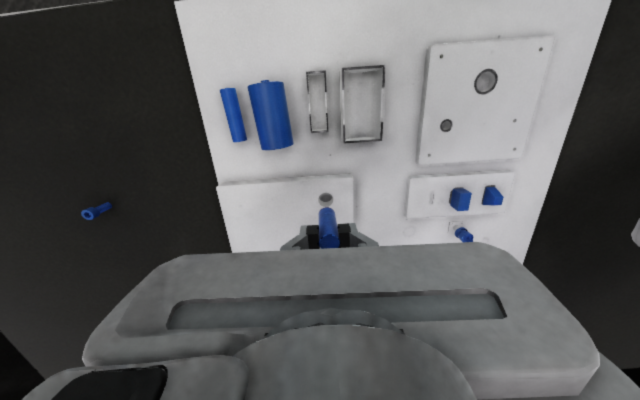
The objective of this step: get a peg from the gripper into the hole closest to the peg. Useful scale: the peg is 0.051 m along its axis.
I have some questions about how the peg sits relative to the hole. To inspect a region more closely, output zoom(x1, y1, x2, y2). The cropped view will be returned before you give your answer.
zoom(260, 170, 360, 270)
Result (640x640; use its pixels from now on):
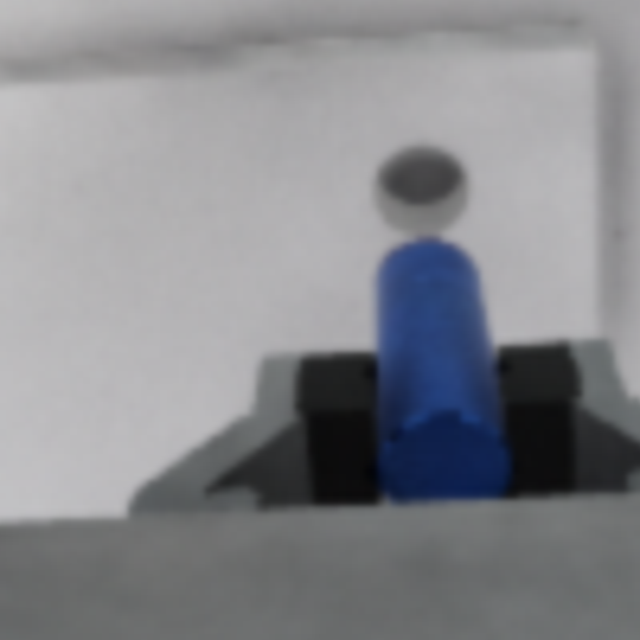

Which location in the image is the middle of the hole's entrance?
(421, 191)

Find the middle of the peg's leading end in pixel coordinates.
(427, 284)

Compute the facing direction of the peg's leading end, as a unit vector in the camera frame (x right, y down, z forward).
[-0.01, -0.37, 0.93]

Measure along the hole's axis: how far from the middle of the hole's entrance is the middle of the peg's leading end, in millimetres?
Can't tell exactly from this far: roughly 21 to 48 mm. A closer look would help.

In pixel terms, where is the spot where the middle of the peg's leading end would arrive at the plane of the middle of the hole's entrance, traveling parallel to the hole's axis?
(418, 181)

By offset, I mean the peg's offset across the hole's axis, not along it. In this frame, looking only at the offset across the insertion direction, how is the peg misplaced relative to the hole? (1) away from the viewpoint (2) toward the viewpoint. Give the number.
2

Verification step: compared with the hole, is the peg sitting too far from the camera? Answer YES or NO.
NO
